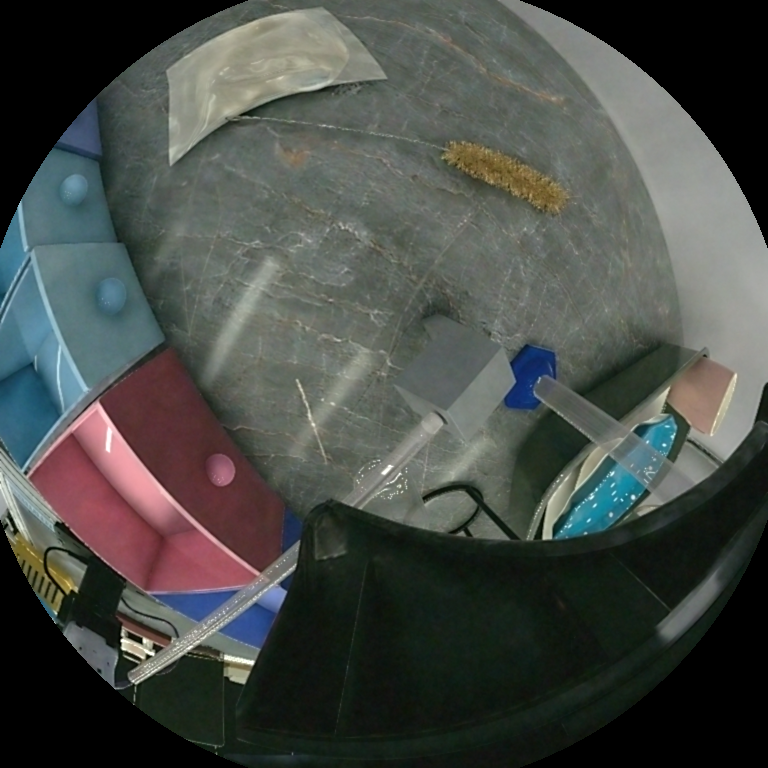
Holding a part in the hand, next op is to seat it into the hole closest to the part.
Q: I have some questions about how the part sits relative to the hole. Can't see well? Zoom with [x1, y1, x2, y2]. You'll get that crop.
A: [390, 390, 490, 490]
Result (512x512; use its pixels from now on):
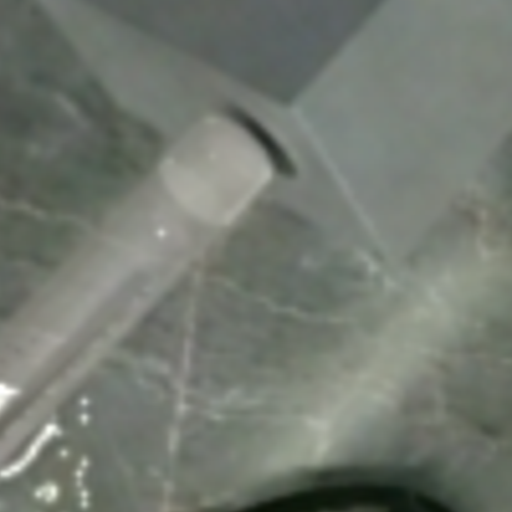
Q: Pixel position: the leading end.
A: (235, 149)
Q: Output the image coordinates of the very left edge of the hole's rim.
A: (199, 87)
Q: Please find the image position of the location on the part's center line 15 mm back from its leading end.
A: (111, 282)
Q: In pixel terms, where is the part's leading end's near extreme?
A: (249, 135)
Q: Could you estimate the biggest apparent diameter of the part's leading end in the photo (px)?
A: 90
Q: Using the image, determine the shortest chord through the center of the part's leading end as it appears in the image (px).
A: 38
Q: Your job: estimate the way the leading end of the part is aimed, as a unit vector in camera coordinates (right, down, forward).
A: [0.69, -0.62, 0.37]
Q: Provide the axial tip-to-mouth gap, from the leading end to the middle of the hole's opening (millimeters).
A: 2
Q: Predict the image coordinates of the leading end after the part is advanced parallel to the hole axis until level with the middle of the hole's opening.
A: (249, 135)
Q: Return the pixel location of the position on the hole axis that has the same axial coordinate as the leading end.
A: (235, 147)
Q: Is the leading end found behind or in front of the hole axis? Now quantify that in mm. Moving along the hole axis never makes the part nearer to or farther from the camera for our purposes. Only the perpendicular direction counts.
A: 0 mm
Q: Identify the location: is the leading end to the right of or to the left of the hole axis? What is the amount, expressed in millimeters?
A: 0 mm
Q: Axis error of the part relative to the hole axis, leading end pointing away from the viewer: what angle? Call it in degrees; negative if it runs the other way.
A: 12
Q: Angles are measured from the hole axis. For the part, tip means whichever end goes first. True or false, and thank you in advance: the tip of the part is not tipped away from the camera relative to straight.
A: False
